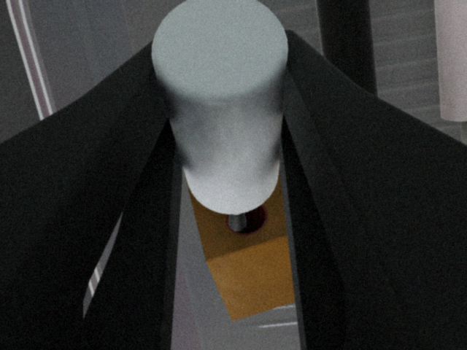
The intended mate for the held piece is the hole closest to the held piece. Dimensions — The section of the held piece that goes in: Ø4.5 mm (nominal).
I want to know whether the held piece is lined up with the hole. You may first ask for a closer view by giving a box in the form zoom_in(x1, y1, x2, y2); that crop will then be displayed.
zoom_in(130, 130, 350, 350)
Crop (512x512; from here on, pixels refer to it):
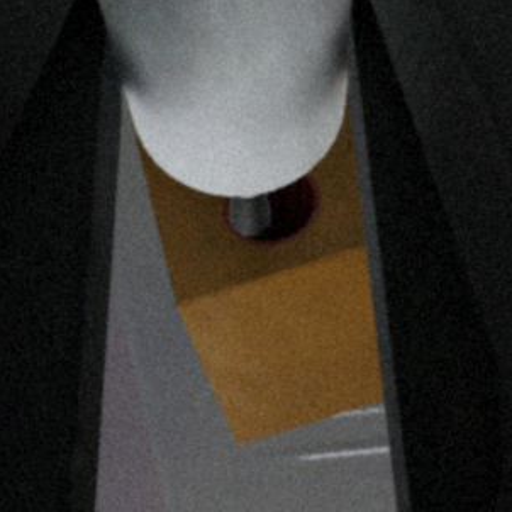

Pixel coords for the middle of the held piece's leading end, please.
x=250, y=217

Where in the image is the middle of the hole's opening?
x=271, y=203

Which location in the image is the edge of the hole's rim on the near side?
x=282, y=239

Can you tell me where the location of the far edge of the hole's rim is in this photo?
x=260, y=169

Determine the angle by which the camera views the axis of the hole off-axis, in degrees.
36

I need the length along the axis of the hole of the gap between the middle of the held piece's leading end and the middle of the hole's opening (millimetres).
5.6

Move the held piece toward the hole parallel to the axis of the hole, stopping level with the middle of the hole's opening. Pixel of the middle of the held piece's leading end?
x=259, y=244

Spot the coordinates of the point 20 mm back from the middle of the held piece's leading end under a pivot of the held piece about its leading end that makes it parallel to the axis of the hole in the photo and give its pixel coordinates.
x=214, y=103

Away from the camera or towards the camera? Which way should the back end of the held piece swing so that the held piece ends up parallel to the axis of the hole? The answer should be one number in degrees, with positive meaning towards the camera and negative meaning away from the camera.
-16

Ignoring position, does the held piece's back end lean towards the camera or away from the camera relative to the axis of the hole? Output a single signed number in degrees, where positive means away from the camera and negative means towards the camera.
-16

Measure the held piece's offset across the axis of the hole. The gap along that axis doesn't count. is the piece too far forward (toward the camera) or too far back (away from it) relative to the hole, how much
too far forward, 5.0 mm

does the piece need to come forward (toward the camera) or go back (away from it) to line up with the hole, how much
back, 5.0 mm

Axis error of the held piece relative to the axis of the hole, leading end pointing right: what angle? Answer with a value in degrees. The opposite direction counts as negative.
-4

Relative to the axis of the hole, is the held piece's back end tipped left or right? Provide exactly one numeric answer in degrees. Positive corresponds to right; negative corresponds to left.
4
